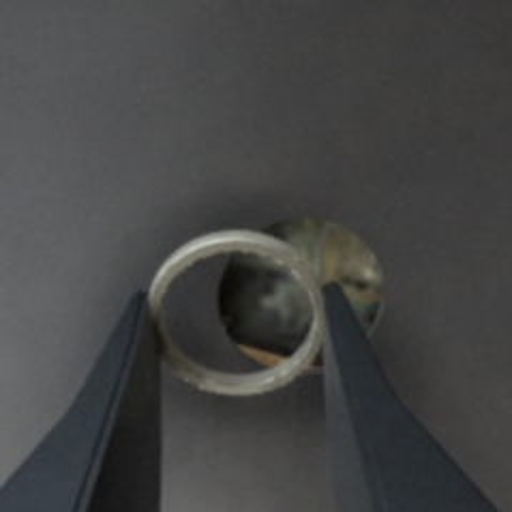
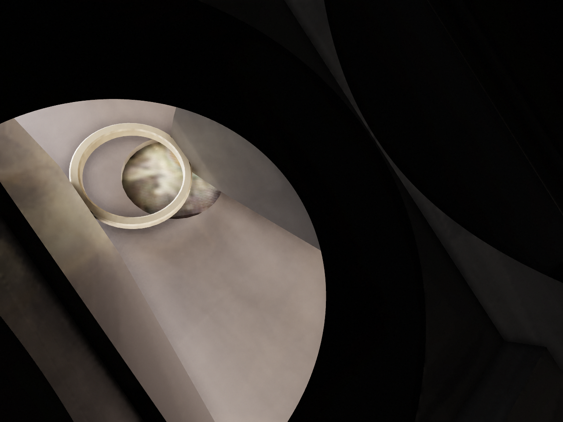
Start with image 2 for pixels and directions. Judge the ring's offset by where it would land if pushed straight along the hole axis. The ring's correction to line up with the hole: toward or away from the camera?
Away
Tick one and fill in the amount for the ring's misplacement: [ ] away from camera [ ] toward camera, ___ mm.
Toward camera, 4.4 mm
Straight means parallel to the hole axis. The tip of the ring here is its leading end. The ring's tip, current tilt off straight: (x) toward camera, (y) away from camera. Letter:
y
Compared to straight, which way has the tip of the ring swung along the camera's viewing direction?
Away from the camera
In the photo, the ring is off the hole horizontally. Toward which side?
The left side
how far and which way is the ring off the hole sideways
10.9 mm left
